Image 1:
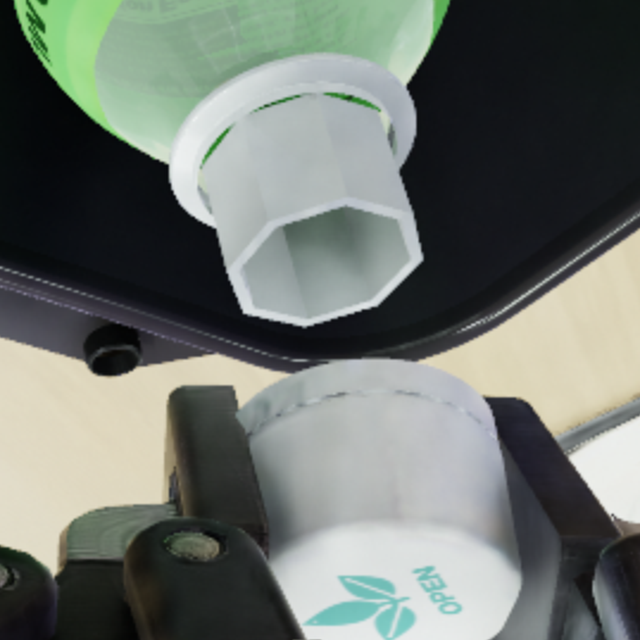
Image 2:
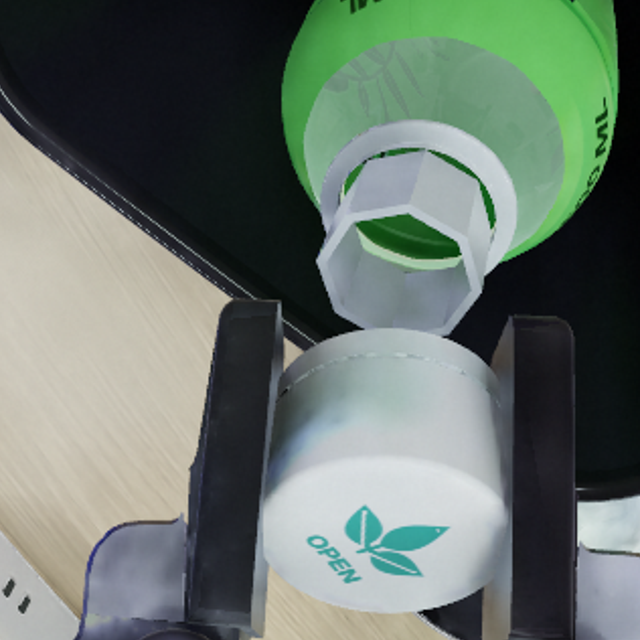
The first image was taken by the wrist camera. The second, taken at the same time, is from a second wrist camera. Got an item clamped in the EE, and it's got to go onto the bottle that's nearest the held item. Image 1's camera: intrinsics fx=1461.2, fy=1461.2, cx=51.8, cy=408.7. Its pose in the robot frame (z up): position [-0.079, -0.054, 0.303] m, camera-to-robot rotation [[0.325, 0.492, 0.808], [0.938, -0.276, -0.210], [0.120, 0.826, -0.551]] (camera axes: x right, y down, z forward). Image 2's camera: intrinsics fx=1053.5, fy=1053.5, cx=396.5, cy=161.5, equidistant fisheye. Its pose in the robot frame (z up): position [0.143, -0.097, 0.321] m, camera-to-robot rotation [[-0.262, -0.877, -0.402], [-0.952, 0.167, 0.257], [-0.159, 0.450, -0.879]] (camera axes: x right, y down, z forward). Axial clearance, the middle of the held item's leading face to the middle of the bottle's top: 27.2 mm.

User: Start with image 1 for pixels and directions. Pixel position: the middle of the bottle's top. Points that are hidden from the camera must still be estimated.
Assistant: (325, 265)
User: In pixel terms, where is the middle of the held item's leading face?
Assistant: (355, 443)
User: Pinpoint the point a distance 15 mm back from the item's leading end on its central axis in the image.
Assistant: (369, 558)
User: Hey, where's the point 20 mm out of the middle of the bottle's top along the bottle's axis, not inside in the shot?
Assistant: (364, 400)
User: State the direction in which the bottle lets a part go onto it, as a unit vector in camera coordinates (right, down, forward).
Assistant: [-0.12, -0.83, 0.55]
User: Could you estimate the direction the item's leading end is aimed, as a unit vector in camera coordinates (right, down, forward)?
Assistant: [0.03, -0.78, 0.62]
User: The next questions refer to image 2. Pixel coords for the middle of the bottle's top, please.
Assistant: (398, 276)
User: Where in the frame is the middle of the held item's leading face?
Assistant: (388, 413)
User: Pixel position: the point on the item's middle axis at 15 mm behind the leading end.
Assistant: (386, 506)
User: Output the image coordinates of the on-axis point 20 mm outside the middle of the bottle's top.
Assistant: (374, 359)
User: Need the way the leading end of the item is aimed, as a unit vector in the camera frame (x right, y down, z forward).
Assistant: [0.01, -0.54, 0.84]
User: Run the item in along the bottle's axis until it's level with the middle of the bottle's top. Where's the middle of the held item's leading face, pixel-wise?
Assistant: (419, 294)
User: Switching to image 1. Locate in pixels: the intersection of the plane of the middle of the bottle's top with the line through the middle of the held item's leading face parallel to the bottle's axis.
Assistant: (302, 253)
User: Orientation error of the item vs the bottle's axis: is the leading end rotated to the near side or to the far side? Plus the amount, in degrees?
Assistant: far side, 7 degrees
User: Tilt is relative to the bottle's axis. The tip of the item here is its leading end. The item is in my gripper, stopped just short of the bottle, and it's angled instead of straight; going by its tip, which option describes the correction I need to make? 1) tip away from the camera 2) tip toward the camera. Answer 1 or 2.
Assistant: 2
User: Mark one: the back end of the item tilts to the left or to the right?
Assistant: left
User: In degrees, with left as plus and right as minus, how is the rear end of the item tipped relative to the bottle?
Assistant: +7°
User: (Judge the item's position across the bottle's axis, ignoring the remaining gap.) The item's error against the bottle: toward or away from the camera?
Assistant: Toward
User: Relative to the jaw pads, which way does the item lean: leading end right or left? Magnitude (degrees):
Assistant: 0 degrees
